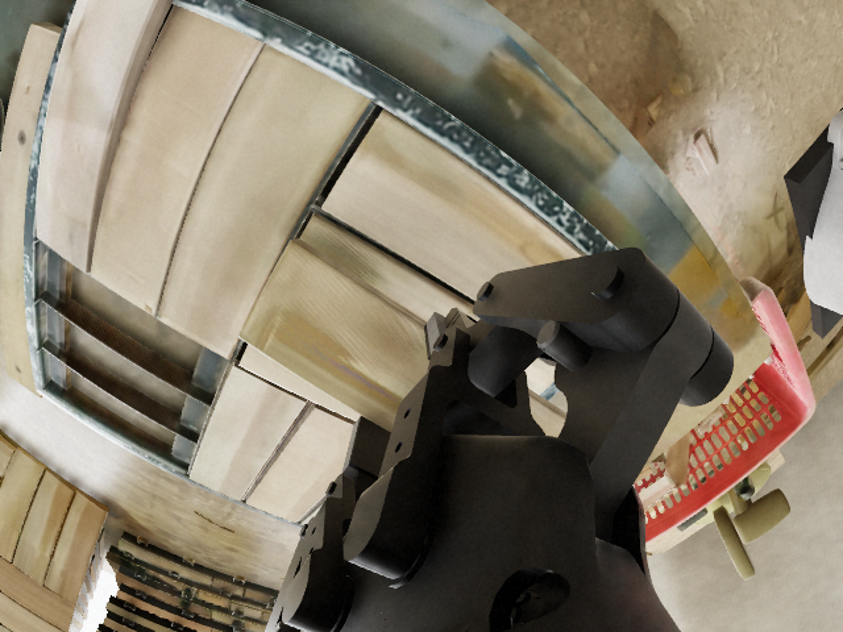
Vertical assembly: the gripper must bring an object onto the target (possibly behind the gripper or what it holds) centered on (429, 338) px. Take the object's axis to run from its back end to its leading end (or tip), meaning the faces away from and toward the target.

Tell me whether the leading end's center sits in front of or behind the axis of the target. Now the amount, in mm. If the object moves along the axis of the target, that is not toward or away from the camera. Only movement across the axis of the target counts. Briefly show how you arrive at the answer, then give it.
Leading end at [423, 382], target at [429, 338]
Gap along the axis ≈ 27.2 mm
Pushed straight on, it lands at [421, 342]
Its miss has a component of 4.2 px away from the viewer
Scale that way ≈ 1.73 px/mm
Offset = 4.2 / 1.73 = 2.4 mm
Answer: Behind, 2.4 mm
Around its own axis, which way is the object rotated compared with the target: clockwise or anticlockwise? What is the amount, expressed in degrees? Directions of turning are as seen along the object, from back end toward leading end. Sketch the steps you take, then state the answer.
Across its leading end, its midline runs from [272, 285] to [550, 456]
Matched to the target, that would run from [271, 285] to [550, 455]
So it's rolled about 0°
Answer: 0°
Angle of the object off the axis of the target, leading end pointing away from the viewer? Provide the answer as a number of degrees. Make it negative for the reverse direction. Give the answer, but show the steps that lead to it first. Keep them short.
Leading end at [423, 382]
10 mm back along its center line: [424, 392]
If it were straight, that would be at [424, 399]
The difference has a component of 5.6 px toward the viewer
At about 1.81 px/mm, that's 5.6 / 1.81 = 3.1 mm
Its back end leans asin(3.1 / 10) = 18° that way, so its leading end points away from the viewer
Answer: 18
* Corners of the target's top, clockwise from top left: [312, 213], [568, 368], [509, 422], [266, 300]
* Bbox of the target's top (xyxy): [266, 213, 568, 422]
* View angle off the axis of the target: 36°
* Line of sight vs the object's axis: 24°
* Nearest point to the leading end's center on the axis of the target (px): [432, 377]
